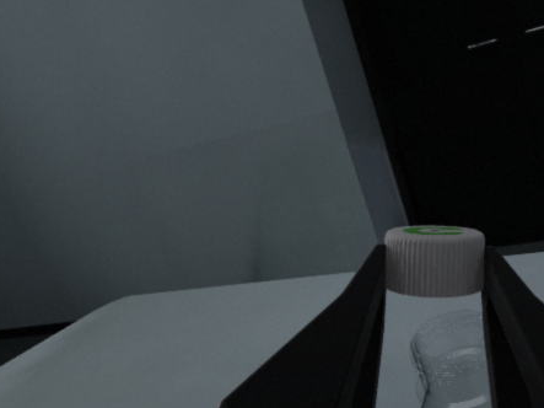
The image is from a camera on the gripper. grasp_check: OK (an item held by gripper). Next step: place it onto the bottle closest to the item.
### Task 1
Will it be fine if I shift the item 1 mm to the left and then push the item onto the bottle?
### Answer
Not yet. That move goes the wrong way. Tilt the item's rear end 17° to the left and 11° nearer to the camera, pivoting on its bottom. Move the item 1 mm to the right. Then slide it straight on.
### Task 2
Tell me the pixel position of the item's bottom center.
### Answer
[434, 284]
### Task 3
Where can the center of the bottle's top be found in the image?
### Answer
[451, 332]
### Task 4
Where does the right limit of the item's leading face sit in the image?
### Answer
[483, 284]
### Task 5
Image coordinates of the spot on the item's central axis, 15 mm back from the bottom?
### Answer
[435, 237]
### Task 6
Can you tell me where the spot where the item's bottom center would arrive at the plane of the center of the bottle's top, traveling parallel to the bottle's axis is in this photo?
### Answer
[448, 333]
